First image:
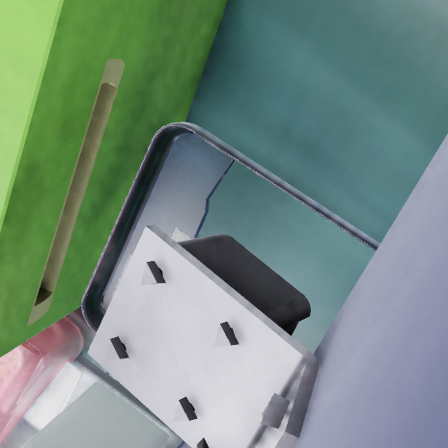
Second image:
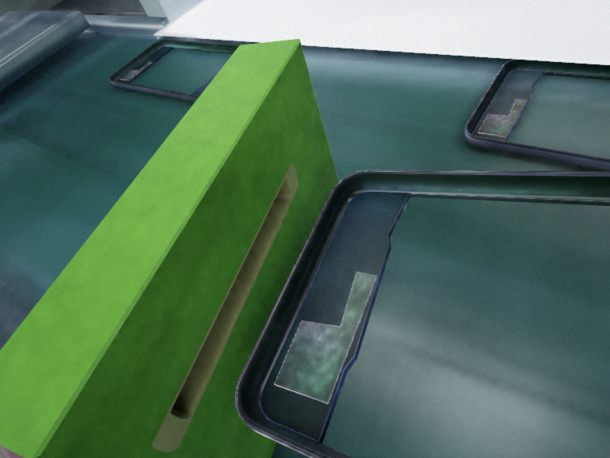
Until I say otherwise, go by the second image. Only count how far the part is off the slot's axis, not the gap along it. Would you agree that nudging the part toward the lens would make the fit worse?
Yes

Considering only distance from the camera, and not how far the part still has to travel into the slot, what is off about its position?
It is too close to the camera

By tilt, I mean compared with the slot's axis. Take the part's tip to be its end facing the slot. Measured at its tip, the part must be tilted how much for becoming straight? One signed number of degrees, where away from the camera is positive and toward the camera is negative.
-9°

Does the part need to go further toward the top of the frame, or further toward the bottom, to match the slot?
Further toward the bottom

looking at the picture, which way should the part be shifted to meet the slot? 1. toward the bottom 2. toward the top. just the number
1
